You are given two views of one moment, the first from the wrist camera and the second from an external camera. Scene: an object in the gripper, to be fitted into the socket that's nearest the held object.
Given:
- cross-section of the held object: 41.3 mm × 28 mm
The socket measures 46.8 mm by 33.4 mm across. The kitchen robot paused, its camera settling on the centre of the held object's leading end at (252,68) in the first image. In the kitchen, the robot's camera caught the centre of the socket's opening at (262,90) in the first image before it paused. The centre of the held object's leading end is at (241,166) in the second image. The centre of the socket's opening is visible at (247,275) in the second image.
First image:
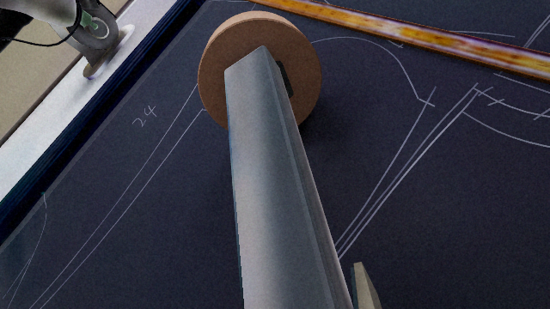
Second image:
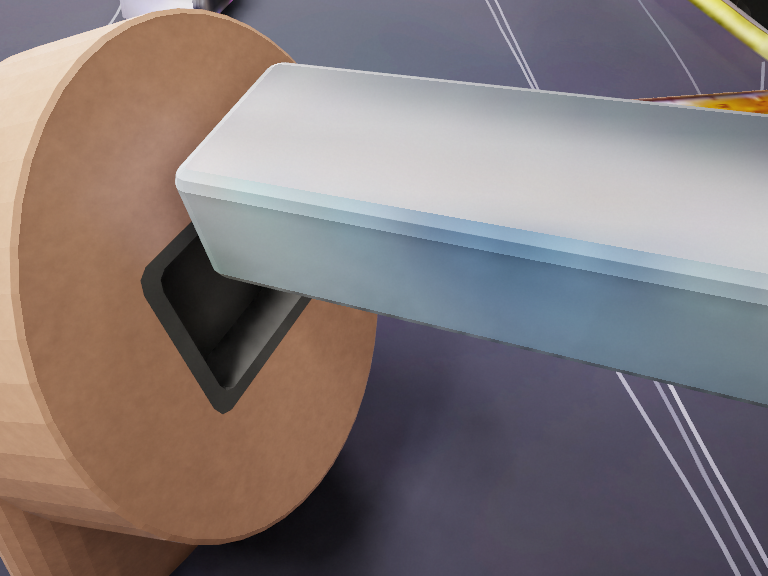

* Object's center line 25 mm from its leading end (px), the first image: (255,88)
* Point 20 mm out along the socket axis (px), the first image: (264,100)
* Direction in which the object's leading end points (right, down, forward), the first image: [-0.18, -0.83, 0.53]
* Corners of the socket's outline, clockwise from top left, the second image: (266,164), (318,273), (226,397), (155,278)
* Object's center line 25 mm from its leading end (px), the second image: (344,184)
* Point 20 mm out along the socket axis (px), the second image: (317,271)
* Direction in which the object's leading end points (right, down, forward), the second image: [-0.90, -0.20, 0.39]
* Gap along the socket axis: 11.7 mm
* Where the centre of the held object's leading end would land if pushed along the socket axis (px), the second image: (199,172)
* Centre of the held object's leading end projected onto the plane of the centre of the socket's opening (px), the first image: (251,64)

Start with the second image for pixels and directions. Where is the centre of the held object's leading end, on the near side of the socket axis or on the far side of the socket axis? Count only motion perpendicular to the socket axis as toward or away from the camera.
Near side

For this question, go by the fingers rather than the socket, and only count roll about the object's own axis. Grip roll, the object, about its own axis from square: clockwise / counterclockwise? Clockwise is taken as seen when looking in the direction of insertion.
Clockwise

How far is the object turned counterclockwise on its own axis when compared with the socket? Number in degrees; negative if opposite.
9

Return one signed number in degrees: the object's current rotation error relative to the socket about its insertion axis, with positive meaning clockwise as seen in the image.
-9

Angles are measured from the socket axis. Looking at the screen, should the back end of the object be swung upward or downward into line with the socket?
upward

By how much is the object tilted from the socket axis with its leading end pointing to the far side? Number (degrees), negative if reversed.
-5

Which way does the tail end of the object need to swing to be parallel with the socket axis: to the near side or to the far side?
Near side

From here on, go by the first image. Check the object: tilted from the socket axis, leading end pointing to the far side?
No

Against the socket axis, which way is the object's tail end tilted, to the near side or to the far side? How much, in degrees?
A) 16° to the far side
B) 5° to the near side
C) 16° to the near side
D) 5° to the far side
A

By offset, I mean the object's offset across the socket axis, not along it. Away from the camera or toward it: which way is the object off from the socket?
toward

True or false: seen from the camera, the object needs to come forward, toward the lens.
False
